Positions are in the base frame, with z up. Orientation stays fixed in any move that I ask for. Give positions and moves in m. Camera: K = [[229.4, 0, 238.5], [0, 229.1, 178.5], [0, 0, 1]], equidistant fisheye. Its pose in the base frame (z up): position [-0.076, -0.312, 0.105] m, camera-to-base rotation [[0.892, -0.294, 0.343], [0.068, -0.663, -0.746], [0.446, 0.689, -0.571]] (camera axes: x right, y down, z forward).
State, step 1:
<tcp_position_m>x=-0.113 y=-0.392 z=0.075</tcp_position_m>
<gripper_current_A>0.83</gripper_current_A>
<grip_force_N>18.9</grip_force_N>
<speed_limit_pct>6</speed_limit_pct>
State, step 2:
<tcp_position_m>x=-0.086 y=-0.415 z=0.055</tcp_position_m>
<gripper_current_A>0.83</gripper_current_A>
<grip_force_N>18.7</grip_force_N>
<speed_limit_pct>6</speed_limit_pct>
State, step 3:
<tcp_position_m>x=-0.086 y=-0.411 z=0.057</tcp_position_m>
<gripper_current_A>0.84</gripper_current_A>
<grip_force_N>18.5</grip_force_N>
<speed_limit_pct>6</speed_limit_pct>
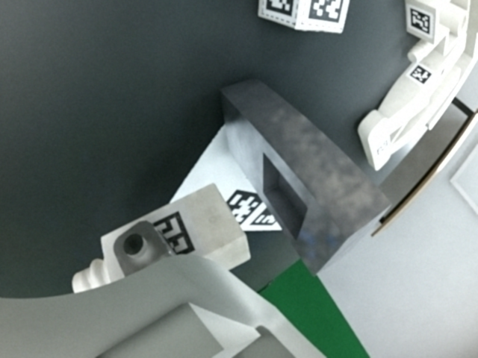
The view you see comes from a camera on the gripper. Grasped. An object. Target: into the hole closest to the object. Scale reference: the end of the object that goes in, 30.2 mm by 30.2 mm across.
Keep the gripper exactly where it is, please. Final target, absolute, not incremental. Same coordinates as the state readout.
x=-0.086 y=-0.411 z=0.057
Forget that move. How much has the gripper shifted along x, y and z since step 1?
x=0.027 y=-0.019 z=-0.018
